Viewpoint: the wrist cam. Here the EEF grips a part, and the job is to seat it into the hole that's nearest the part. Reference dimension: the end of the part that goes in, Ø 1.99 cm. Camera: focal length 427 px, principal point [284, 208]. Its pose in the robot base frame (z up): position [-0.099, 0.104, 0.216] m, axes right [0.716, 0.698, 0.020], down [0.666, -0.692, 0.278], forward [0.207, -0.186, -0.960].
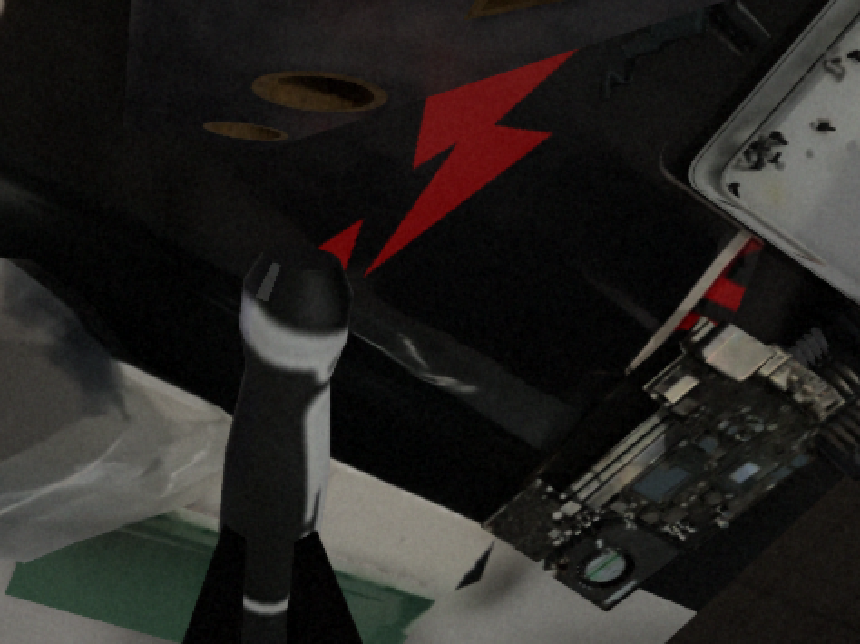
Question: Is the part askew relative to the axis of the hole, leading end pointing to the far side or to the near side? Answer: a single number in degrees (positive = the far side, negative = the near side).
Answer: -12
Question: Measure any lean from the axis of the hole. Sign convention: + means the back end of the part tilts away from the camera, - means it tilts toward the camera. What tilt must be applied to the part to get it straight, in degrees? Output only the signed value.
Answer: -12
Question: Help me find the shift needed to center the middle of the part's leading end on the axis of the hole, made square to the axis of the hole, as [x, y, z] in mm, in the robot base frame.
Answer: [2.3, -1.5, -8.7]
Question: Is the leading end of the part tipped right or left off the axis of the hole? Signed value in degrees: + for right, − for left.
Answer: 1
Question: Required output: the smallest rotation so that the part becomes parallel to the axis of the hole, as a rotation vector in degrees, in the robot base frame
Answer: [-10, -8, 0]
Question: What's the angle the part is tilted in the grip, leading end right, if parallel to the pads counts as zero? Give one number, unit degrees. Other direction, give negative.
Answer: 3
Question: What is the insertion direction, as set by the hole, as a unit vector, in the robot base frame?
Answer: [-0.58, 0.76, -0.29]
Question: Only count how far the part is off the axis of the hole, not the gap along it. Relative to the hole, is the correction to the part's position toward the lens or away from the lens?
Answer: Away from the lens
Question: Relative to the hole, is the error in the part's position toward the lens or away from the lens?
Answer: Toward the lens
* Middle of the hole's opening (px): [318, 94]
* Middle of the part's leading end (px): [301, 256]
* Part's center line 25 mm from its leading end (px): [286, 380]
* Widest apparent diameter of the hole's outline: 111 px
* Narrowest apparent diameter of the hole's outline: 32 px
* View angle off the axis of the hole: 74°
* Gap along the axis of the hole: 31.8 mm
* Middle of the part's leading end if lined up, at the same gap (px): [302, 252]
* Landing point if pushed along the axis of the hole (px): [320, 80]
